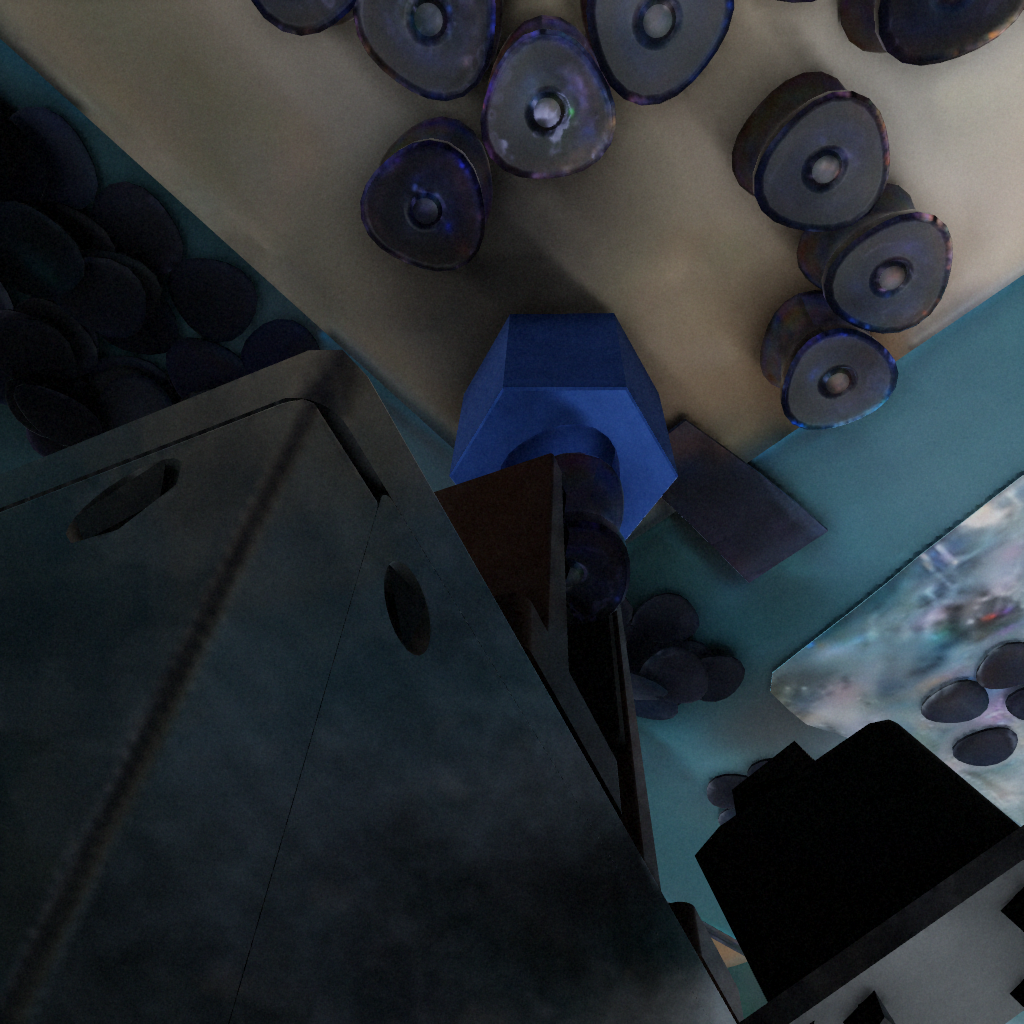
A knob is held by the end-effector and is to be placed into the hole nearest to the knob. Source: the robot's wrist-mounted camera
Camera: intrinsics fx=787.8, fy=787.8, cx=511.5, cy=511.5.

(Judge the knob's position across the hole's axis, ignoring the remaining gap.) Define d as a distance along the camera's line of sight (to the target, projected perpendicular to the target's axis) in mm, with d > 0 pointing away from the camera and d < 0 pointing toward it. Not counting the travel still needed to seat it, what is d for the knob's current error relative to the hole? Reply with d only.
-2.0
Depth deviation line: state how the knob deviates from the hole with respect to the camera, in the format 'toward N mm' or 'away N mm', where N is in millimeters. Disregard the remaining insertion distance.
toward 2.0 mm
